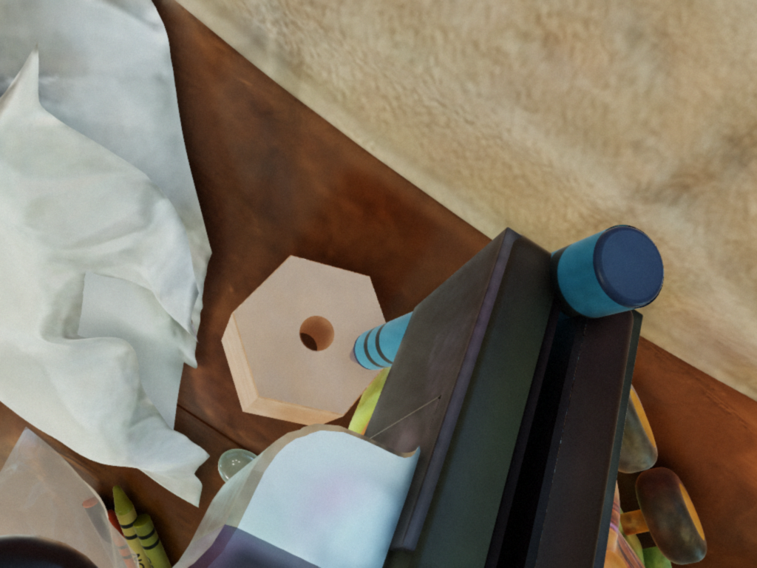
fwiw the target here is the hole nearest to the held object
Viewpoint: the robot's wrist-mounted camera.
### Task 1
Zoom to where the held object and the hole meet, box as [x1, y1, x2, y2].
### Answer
[230, 250, 460, 480]
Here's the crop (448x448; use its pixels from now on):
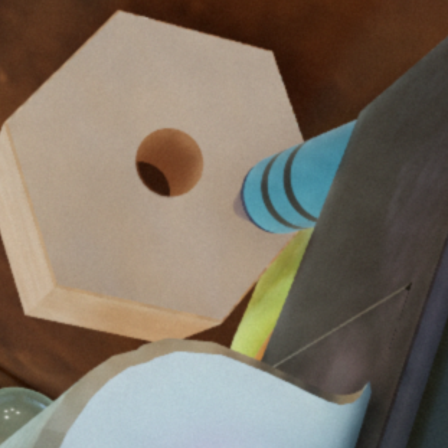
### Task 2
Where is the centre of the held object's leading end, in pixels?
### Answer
[244, 206]
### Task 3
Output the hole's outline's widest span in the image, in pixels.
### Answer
70 px
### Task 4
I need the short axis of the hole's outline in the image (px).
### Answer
66 px
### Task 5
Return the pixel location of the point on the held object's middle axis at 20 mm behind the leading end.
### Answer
[306, 185]
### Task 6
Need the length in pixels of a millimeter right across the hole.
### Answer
7.7
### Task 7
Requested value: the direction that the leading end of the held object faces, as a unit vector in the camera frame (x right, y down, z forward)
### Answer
[-0.32, 0.20, 0.93]
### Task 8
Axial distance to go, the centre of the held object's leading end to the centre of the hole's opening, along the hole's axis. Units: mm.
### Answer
27.6 mm
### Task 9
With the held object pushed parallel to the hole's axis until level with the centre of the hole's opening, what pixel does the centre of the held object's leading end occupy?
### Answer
[186, 245]
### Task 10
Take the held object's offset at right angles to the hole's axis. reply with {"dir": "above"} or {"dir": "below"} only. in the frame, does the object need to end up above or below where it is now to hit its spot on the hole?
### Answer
{"dir": "above"}
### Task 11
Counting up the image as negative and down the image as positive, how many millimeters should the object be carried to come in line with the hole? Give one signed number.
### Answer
-10.5 mm
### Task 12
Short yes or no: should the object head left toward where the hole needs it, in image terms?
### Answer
Yes
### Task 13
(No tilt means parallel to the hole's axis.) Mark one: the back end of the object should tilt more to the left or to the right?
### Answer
left
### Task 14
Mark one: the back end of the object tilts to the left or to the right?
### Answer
right
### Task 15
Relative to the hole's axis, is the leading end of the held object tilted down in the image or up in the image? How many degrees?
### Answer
up, 5°
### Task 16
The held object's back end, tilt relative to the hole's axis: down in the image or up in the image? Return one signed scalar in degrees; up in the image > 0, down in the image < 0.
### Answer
-5
